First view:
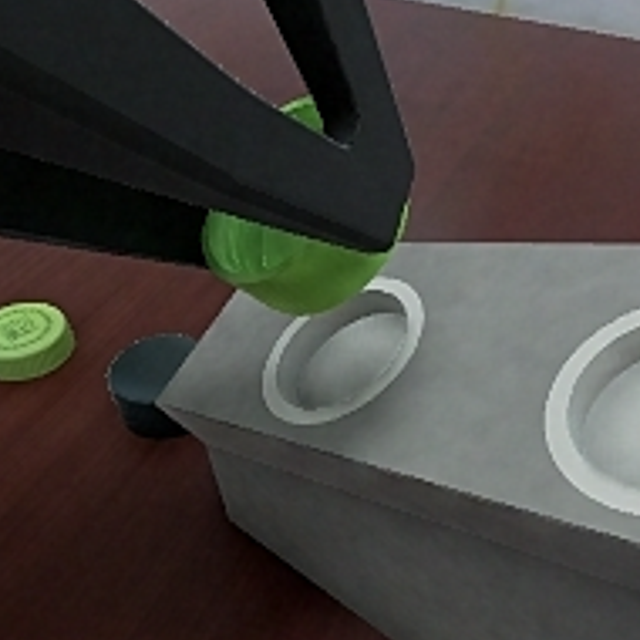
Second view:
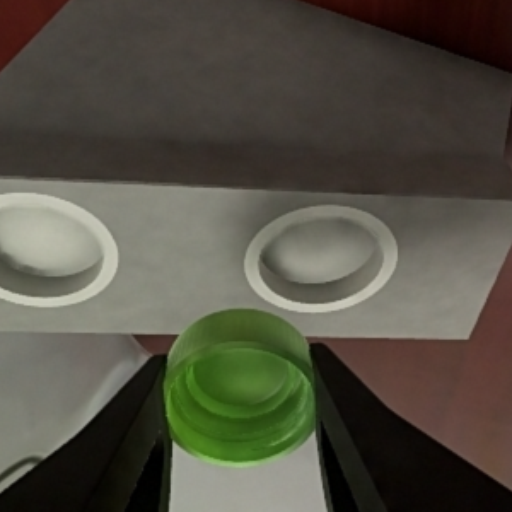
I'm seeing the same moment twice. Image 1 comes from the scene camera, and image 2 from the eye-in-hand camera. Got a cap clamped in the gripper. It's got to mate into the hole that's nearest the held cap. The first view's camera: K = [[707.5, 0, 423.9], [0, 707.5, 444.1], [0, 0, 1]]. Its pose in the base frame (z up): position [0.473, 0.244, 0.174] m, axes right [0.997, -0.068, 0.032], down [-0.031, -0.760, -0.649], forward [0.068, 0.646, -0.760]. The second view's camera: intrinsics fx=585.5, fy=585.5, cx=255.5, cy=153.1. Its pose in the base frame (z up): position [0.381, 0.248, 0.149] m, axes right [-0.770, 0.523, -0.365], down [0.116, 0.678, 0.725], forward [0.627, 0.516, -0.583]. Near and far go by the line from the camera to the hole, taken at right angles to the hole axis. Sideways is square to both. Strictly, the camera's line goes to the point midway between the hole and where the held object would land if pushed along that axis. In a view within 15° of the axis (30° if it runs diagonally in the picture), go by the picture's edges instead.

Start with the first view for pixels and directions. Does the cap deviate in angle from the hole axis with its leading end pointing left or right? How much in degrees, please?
right, 12 degrees

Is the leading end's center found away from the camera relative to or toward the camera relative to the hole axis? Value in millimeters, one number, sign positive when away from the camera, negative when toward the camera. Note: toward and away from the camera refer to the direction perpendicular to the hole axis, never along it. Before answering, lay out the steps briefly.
The first view: leading end at [332, 234], hole at [339, 347]
The second view: leading end at [240, 363], hole at [321, 262]
Let g be the gap along the axis, d the offset away from the first view's camera, and s the offset to the right in the first view
s ≈ 11.7 mm
In the first view it looks 13.7 mm out along the axis: 0.83 g + 0.56 d - 0.03 s = 13.7
In the second view it looks -21.0 mm across the axis (right is positive): 0.69 d - 0.73 s = -21.0
Solving: g = 29.1 mm, d = -18.1 mm
Answer: -18.1

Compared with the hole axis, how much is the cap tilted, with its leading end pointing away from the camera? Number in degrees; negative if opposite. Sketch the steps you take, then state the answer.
If it were straight, the cap would be seen about 63° from end-on
It's seen about 54° from end-on
Its back end leans 63 - 54 = 9° toward the camera, so its leading end points away from the camera
Answer: 9
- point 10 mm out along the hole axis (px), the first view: [310, 314]
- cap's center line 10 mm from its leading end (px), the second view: [241, 397]
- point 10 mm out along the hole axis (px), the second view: [327, 292]
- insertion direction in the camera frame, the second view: [-0.06, -0.56, 0.83]
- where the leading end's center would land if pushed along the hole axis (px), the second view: [236, 264]
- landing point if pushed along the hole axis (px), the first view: [421, 352]
